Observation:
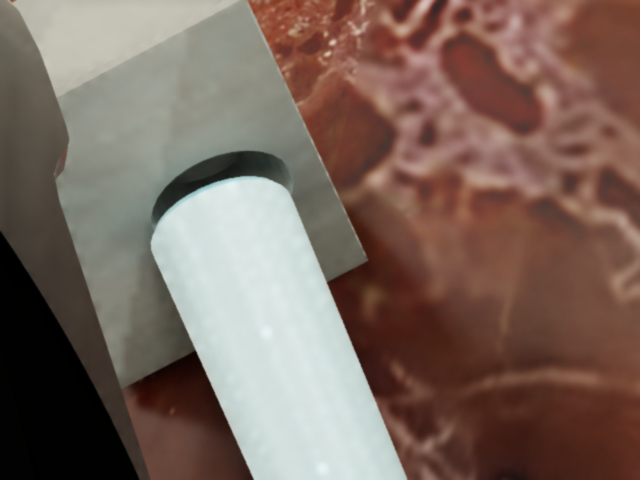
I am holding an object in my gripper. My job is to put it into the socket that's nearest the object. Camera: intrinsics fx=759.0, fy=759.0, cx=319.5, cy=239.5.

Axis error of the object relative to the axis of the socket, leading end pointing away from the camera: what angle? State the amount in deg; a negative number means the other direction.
-6

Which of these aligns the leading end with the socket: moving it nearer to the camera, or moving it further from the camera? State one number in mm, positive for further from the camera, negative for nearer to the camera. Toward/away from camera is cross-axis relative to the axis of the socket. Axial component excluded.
2.6

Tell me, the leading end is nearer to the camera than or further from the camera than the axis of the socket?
Nearer
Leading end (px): (217, 213)
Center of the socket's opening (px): (224, 204)
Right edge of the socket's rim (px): (292, 175)
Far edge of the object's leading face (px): (230, 241)
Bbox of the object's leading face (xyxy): [151, 169, 280, 252]
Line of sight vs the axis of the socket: 54°
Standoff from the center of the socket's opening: 3.2 mm
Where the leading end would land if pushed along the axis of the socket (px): (212, 200)
